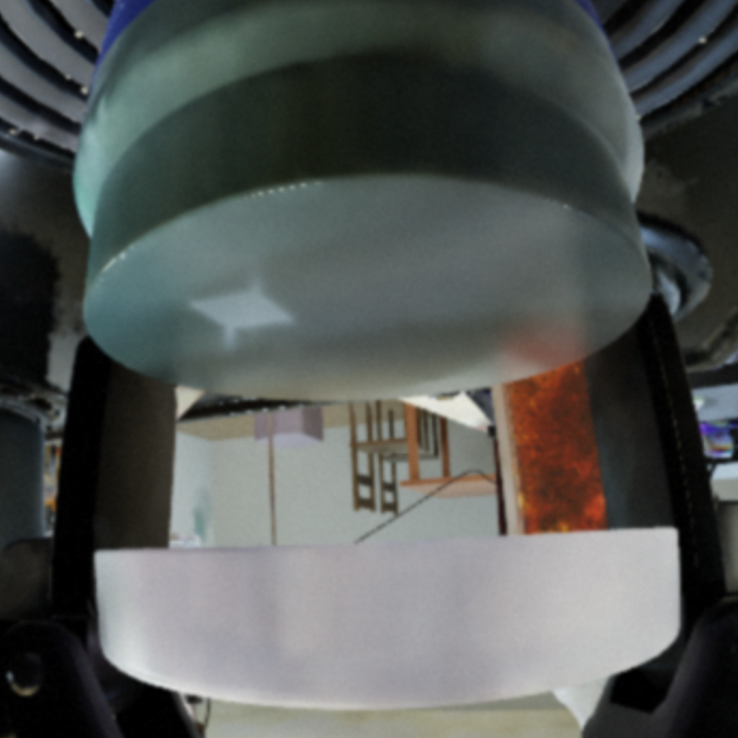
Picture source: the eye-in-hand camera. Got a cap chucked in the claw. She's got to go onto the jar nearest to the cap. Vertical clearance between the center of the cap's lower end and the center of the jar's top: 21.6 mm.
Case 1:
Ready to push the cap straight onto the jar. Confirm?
No. Move the cap 0.8 mm left and 10.7 mm toward the camera. Then slide it straight on.
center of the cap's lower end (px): (383, 544)
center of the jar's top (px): (366, 338)
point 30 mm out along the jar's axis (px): (380, 628)
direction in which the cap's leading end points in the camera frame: [-0.02, -0.99, 0.13]
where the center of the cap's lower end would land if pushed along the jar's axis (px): (375, 366)
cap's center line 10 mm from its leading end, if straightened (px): (387, 628)
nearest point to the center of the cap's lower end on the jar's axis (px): (376, 545)
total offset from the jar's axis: 10.8 mm
